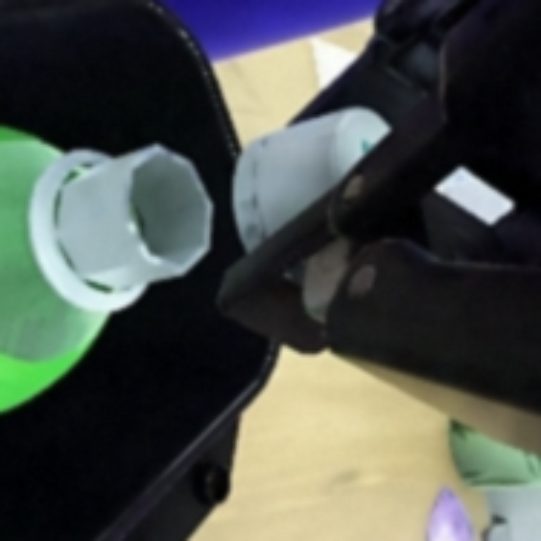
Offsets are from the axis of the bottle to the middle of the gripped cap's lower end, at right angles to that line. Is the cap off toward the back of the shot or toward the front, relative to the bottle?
Toward the back

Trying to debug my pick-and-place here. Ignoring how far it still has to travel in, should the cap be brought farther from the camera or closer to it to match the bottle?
Closer

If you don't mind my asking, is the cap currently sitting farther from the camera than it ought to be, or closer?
farther

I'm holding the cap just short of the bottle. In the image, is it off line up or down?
down

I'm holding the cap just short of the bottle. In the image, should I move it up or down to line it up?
up
